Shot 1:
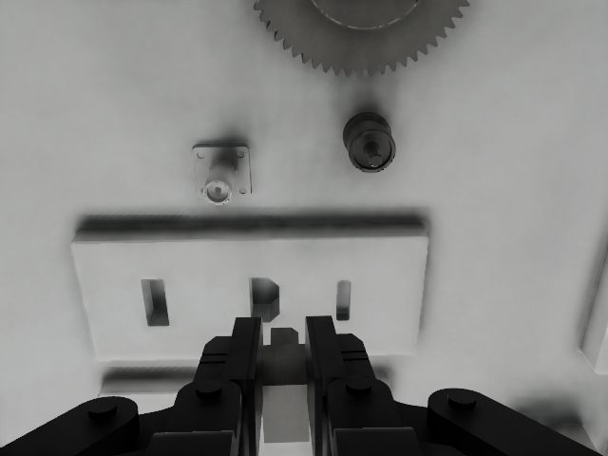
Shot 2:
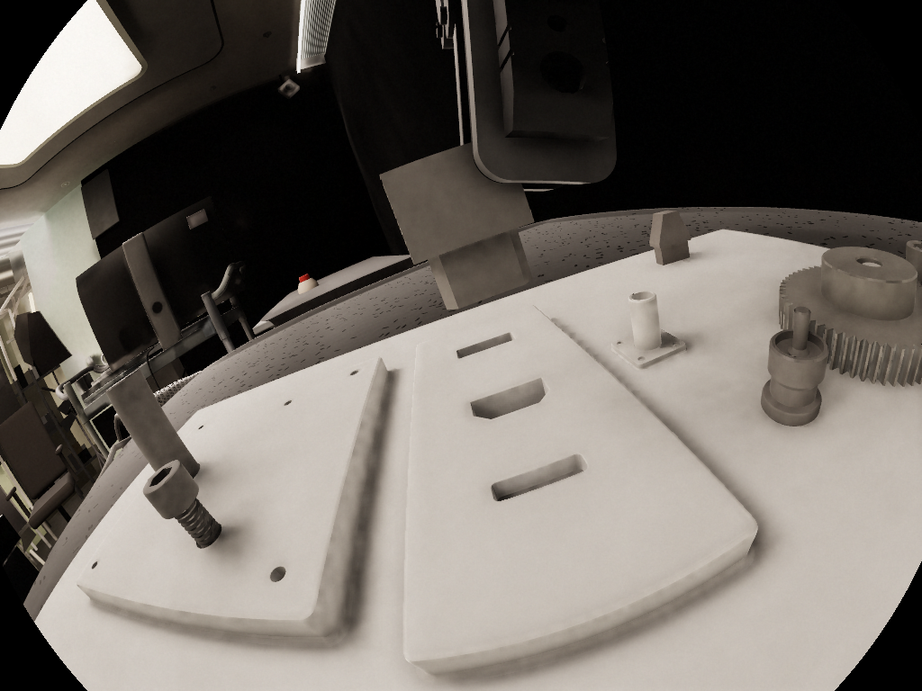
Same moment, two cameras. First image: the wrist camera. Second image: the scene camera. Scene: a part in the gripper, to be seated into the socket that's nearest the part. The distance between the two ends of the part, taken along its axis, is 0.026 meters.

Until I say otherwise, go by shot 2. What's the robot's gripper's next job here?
Shift the part 2 mm left and 7 mm farther from the camera. Then slide it straight in.
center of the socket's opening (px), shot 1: (264, 300)
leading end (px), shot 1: (285, 349)
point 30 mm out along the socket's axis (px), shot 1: (261, 358)
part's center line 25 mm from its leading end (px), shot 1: (285, 412)
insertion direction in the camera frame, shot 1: [-0.02, -0.47, 0.88]
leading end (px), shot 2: (488, 291)
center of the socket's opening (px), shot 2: (510, 399)
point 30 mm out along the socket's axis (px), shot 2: (471, 277)
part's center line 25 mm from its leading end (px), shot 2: (441, 162)
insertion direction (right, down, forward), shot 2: [0.31, 0.88, 0.36]
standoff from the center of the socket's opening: 28 mm
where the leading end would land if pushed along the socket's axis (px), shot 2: (524, 412)
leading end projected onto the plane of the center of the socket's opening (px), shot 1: (285, 296)
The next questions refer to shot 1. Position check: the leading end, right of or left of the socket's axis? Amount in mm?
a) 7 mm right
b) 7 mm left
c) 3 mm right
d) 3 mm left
a
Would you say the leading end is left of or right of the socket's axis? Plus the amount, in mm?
right, 7 mm
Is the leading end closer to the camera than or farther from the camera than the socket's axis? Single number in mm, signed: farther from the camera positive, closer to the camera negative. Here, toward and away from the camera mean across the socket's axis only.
-2
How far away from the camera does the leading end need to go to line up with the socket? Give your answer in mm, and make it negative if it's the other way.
2
